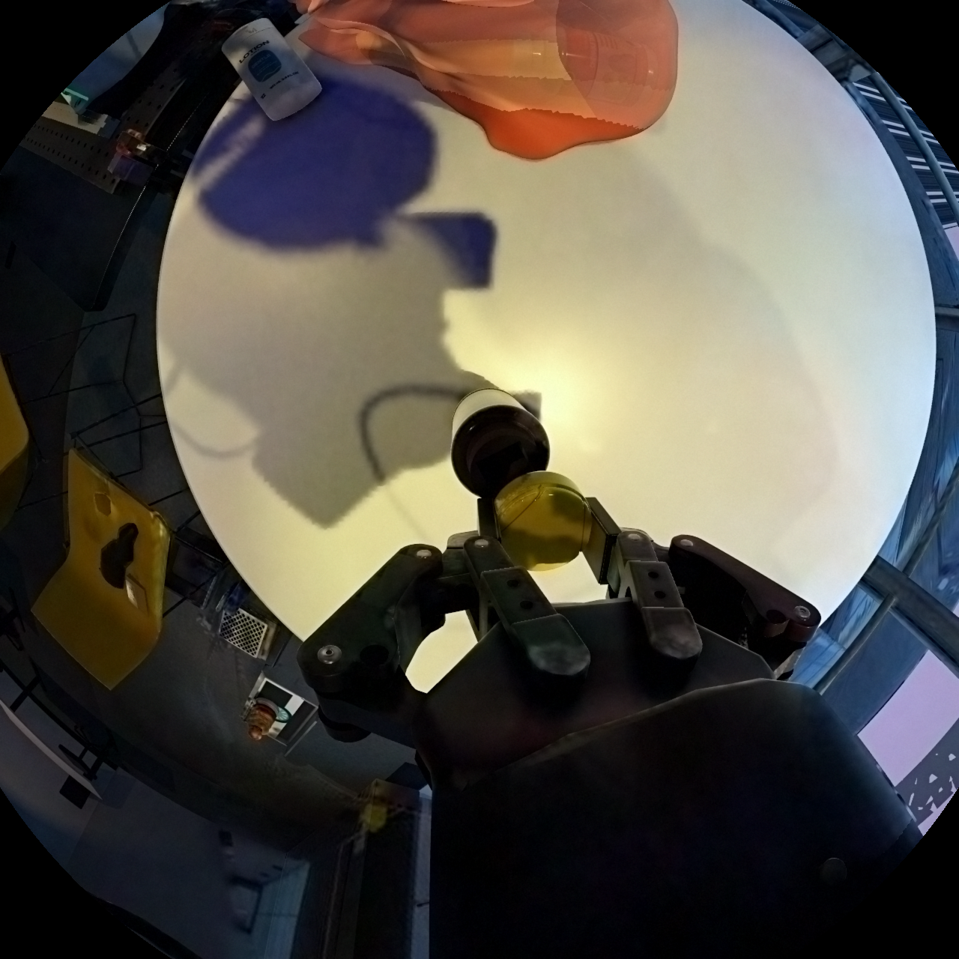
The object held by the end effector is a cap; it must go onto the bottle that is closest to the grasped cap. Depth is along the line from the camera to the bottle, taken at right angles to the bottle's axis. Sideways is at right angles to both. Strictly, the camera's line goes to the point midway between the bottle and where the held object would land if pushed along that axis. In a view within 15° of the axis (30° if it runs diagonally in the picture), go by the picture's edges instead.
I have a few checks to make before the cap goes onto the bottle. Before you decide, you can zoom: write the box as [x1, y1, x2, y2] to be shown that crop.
[460, 410, 680, 630]
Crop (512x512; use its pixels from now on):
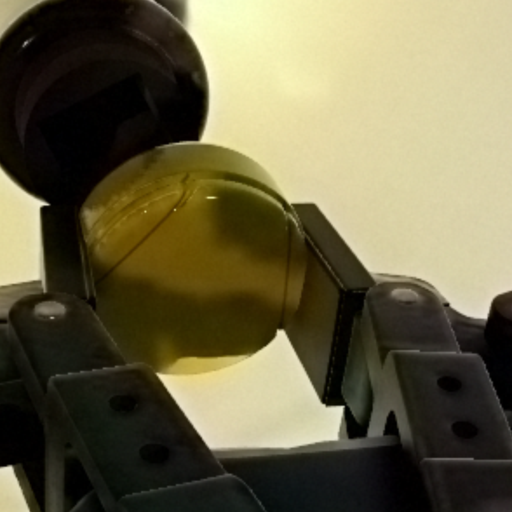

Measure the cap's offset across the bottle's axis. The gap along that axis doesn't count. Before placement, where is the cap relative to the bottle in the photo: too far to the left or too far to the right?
It's too far to the right.

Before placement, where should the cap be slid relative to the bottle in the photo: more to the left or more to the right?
It should be slid more to the left.

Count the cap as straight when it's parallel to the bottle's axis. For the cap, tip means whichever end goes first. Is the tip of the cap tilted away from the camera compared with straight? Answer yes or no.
no

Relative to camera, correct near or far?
Near

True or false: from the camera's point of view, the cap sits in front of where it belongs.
False
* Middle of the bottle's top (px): (112, 145)
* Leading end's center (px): (182, 239)
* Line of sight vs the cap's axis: 36°
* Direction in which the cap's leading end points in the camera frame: [-0.05, -0.49, 0.87]
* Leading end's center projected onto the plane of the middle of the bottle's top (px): (171, 215)
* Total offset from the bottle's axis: 18.8 mm
